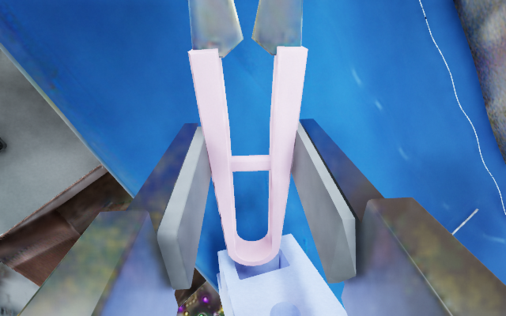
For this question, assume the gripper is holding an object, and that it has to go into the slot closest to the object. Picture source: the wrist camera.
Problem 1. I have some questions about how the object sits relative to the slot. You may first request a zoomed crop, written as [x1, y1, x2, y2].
[120, 36, 400, 316]
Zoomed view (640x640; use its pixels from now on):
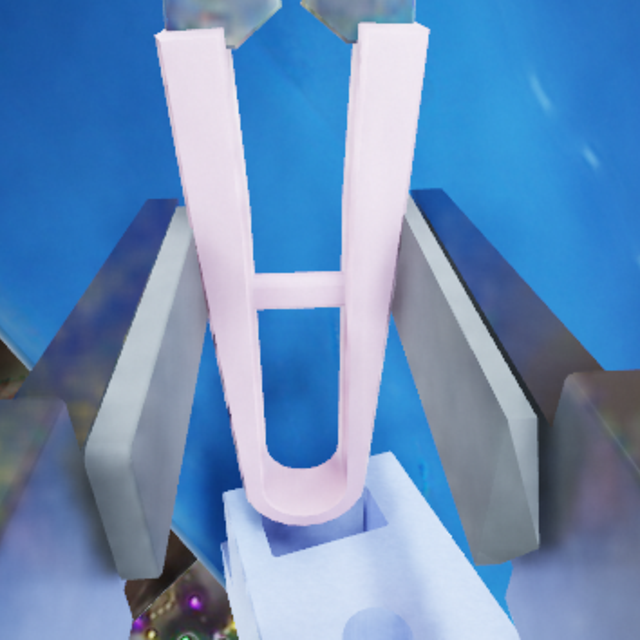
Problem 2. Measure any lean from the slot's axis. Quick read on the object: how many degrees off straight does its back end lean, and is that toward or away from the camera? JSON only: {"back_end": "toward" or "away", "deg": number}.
{"back_end": "toward", "deg": 8}
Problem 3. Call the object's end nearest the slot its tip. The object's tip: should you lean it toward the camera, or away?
toward
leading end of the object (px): (304, 502)
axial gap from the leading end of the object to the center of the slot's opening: 7.9 mm
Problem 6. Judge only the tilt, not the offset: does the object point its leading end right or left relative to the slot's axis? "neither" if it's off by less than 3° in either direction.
neither
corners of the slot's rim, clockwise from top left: (258, 513), (366, 485), (389, 525), (273, 558)
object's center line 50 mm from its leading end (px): (297, 248)
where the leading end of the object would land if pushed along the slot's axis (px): (305, 536)
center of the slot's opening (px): (322, 519)
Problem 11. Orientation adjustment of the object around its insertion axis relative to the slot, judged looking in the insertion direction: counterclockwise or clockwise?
counterclockwise
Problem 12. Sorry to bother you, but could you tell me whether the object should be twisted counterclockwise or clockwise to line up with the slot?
Counterclockwise
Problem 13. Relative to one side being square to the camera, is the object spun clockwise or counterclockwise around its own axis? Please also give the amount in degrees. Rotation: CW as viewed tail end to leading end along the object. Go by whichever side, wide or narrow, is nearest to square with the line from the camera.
counterclockwise, 1°
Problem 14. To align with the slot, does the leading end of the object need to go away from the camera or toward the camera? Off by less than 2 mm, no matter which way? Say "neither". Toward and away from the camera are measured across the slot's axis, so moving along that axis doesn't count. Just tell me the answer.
away
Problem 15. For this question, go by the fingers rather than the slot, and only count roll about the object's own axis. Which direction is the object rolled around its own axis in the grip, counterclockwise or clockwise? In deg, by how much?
clockwise, 1°
